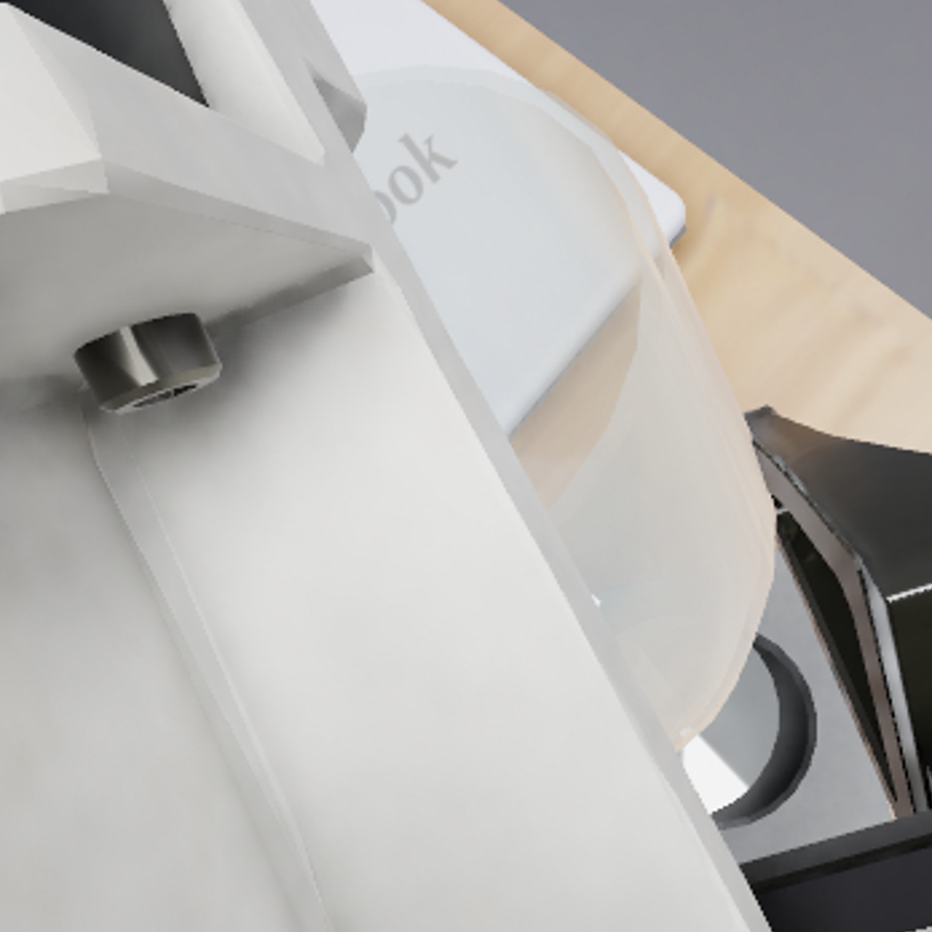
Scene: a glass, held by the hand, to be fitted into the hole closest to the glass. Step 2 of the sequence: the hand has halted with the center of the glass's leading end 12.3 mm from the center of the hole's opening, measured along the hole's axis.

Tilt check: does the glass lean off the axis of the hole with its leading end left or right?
Right
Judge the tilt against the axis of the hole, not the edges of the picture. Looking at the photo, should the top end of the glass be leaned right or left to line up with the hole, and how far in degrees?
Right, 6°
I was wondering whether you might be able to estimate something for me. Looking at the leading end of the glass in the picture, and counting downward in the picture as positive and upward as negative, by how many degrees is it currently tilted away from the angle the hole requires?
+9°
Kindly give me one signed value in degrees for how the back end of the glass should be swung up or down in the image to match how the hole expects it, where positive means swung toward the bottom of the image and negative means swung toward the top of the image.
+9°
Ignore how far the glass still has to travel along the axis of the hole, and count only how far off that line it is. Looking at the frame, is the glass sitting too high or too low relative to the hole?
Too high
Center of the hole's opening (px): (711, 724)
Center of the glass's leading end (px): (674, 713)
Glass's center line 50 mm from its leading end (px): (640, 675)
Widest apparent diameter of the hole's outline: 211 px
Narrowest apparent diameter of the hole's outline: 206 px
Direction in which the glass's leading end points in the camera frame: [0.24, 0.30, 0.92]
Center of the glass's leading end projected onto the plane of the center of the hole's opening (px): (676, 715)
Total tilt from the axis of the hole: 11 degrees
